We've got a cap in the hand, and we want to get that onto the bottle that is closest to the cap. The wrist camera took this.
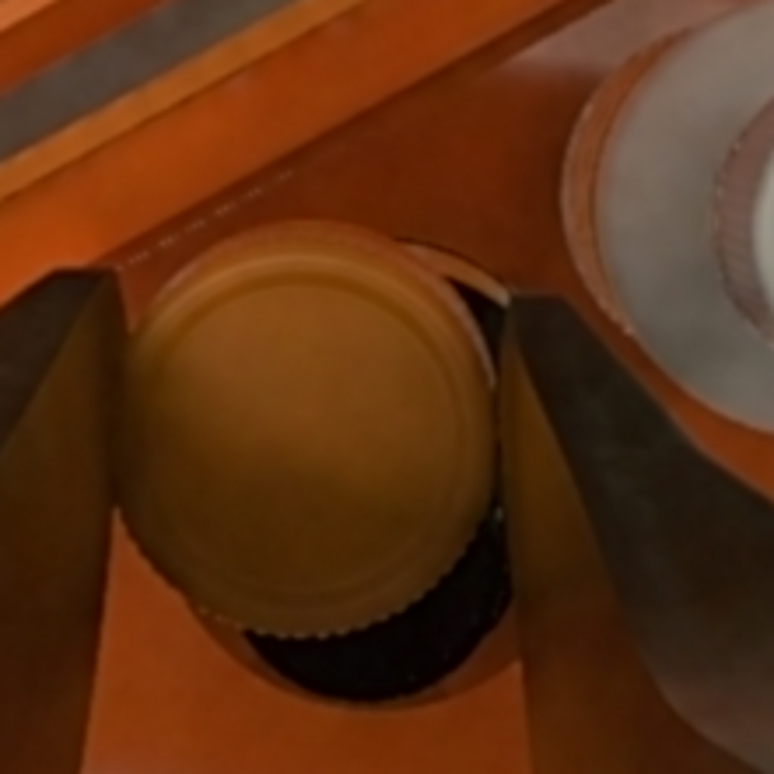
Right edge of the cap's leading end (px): [494, 405]
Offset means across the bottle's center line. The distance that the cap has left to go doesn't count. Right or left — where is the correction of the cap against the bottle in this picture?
Right
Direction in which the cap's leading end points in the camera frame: [0.01, 0.01, 1.00]
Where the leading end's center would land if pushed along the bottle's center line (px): [317, 386]
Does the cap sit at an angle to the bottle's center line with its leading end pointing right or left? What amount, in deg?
Left, 1 deg
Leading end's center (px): [308, 405]
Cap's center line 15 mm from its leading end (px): [300, 436]
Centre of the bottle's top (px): [364, 560]
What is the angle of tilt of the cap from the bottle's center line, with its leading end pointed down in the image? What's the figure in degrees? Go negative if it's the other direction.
-1
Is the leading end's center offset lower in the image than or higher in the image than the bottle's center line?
Higher
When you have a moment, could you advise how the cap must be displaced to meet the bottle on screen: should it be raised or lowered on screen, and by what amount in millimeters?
Lowered, 15 mm
